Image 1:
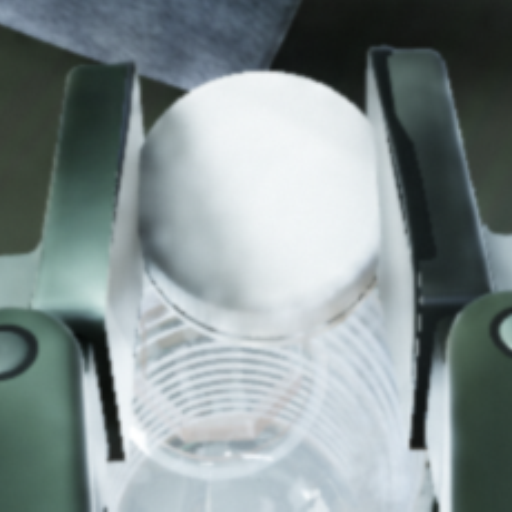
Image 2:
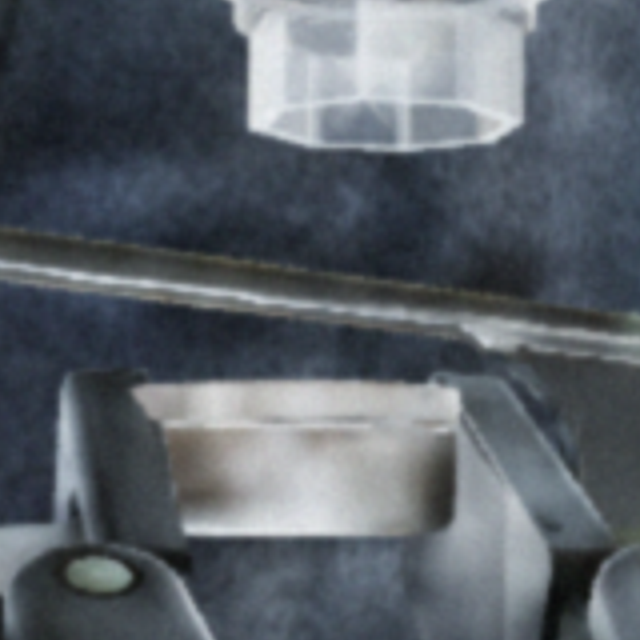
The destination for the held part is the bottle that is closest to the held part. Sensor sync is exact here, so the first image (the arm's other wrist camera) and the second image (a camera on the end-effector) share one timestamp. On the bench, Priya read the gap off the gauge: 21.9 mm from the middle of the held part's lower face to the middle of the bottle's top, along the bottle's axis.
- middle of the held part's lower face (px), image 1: x=264, y=226
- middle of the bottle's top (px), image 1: x=215, y=340
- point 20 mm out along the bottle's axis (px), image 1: x=209, y=288
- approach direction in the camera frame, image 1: [-0.01, 0.42, 0.91]
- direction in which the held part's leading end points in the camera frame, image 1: [0.01, 0.42, 0.91]
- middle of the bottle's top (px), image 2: x=385, y=125
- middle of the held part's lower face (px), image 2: x=292, y=391
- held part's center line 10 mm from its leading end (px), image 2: x=291, y=509
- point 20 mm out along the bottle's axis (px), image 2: x=382, y=365
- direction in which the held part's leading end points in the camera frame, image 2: [0.01, -0.99, 0.10]
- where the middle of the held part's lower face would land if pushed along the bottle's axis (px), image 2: x=296, y=135
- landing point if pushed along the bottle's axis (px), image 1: x=263, y=290
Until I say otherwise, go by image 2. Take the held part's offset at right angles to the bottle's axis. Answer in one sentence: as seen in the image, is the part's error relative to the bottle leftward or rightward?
Its error is leftward.
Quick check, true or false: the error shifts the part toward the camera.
False
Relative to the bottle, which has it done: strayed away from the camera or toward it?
away
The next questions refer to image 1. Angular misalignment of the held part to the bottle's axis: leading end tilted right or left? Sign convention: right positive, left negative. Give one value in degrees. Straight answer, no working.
+1.1
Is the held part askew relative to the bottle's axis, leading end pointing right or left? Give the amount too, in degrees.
right, 1.1°
